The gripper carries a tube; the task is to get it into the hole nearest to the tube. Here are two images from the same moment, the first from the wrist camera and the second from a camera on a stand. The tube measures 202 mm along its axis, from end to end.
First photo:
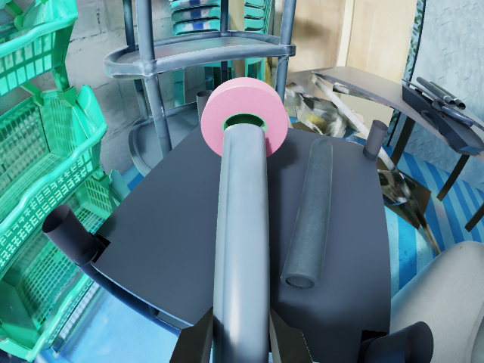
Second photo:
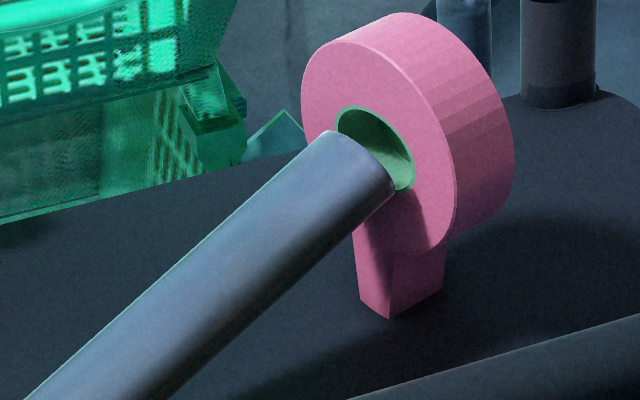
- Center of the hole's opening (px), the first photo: x=244, y=127
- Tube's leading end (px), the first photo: x=244, y=133
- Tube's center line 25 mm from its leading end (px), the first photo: x=244, y=158
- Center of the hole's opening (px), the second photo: x=374, y=149
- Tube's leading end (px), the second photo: x=359, y=162
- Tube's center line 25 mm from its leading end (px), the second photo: x=302, y=213
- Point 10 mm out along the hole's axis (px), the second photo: x=350, y=161
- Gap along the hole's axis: 6.5 mm
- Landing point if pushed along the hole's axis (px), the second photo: x=374, y=154
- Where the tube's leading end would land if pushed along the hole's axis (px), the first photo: x=244, y=129
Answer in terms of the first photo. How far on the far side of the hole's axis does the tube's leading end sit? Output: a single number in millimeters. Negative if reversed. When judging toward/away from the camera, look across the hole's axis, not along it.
+1.9
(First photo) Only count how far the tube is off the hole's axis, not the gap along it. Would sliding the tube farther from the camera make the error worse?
Yes
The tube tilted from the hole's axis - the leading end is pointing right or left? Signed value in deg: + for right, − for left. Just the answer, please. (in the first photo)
0
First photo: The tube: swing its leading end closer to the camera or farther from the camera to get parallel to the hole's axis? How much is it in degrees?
19° farther
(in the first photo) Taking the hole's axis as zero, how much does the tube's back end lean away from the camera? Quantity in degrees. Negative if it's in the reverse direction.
+19
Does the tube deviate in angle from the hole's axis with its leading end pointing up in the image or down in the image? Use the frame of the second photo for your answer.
Up
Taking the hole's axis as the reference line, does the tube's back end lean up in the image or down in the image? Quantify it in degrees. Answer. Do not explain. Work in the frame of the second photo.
14° down
